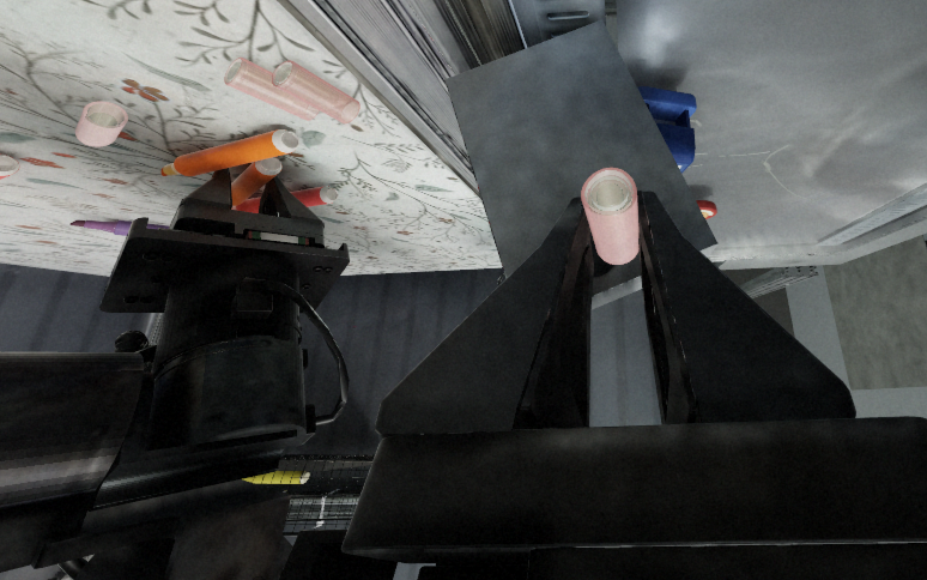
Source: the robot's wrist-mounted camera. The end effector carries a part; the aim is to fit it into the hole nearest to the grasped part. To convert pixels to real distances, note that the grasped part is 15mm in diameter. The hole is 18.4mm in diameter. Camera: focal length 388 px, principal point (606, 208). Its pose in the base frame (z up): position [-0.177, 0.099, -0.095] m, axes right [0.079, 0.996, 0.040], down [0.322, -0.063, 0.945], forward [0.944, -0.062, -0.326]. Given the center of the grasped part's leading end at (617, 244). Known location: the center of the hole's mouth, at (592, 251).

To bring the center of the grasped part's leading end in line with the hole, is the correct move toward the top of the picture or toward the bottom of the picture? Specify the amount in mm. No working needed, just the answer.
Down, 1.1 mm

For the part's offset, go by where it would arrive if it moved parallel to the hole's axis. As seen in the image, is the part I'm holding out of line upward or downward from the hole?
upward

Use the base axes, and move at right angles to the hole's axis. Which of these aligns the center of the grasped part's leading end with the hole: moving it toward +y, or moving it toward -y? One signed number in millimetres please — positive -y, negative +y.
9.3

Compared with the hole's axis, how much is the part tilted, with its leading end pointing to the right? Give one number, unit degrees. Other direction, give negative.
1

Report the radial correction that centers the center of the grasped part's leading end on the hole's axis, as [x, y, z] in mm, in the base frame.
[0.0, -9.3, 0.7]

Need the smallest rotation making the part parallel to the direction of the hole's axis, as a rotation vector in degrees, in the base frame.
[0, 10, 0]

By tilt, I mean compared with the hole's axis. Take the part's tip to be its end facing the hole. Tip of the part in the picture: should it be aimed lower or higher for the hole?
higher

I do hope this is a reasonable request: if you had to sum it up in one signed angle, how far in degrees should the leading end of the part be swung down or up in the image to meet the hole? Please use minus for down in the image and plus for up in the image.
+10°
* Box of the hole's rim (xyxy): [567, 226, 618, 277]
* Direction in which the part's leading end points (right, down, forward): [0.09, 0.48, 0.87]

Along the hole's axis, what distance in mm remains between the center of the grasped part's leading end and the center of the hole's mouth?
Hard to tell when looking along the axis: about 1 to 15 mm. A look from the side would help.
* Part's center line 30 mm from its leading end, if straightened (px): (612, 217)
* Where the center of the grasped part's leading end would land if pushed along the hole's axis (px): (618, 248)
